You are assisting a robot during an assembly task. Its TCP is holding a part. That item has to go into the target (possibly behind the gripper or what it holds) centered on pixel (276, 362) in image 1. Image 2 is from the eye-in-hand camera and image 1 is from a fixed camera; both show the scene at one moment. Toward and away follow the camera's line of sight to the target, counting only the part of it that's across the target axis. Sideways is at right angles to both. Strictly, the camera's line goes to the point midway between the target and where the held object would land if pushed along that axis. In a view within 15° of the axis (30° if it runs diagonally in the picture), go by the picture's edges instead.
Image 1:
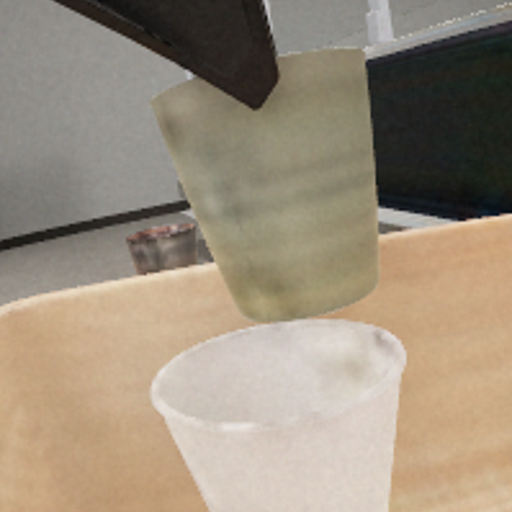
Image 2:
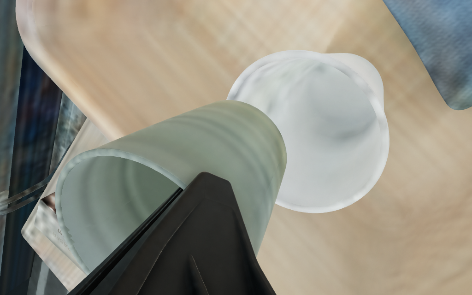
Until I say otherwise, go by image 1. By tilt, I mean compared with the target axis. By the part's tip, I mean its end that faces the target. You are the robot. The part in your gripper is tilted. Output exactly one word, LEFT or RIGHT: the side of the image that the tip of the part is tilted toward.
RIGHT
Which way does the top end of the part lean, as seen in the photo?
Left
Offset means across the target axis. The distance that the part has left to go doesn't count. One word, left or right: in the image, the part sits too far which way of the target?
right
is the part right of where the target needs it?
yes
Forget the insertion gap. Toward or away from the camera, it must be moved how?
Toward the camera
